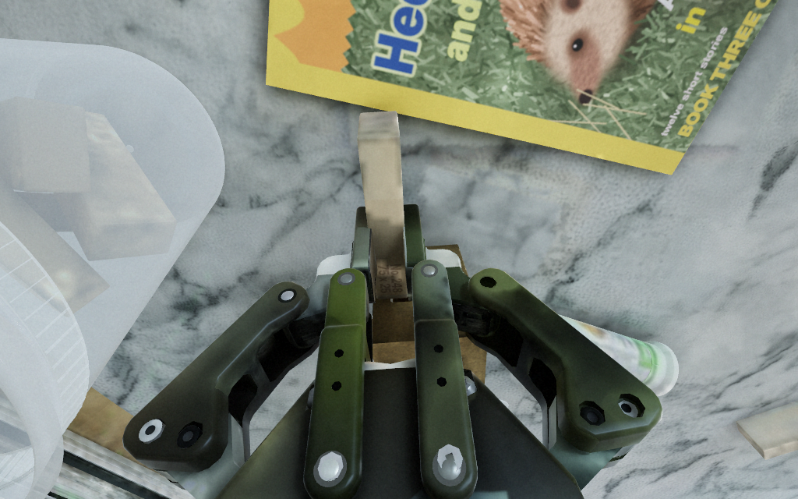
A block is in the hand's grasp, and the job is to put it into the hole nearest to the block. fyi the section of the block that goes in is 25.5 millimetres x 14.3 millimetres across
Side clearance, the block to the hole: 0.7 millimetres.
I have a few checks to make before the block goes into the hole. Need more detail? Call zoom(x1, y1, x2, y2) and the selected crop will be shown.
zoom(210, 70, 530, 390)
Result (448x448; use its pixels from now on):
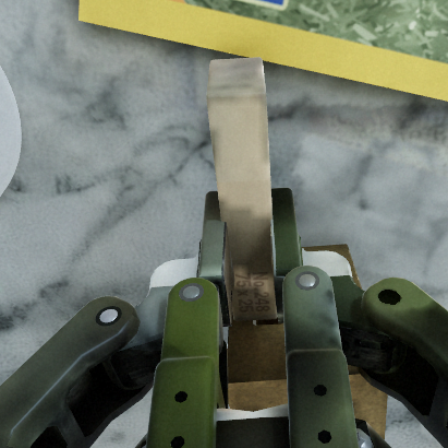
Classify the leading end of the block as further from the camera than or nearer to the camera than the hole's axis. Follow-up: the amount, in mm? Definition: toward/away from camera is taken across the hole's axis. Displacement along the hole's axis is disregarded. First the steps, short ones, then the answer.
Leading end at [254, 294], hole at [275, 299]
Gap along the axis ≈ 2.6 mm
Pushed straight in, it lands at [255, 300]
Its miss has a component of 0.8 px further from the camera
Scale that way ≈ 1.74 px/mm
Offset = 0.8 / 1.74 = 0.5 mm
Answer: further, 0.5 mm
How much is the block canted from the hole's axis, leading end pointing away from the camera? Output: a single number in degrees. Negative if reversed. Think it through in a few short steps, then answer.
Leading end at [254, 294]
50 mm back along its center line: [242, 163]
If it were straight, that would be at [241, 153]
The difference has a component of 8.5 px nearer to the camera
At about 1.26 px/mm, that's 8.5 / 1.26 = 6.7 mm
Its tail end leans asin(6.7 / 50) = 8° that way, so its leading end points further from the camera
Answer: +8
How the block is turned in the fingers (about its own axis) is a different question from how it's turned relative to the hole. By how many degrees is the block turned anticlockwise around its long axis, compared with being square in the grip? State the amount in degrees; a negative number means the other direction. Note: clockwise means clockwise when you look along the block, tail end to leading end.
+1
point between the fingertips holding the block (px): [251, 212]
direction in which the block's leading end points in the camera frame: [0.05, 0.78, 0.62]
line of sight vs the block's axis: 47°
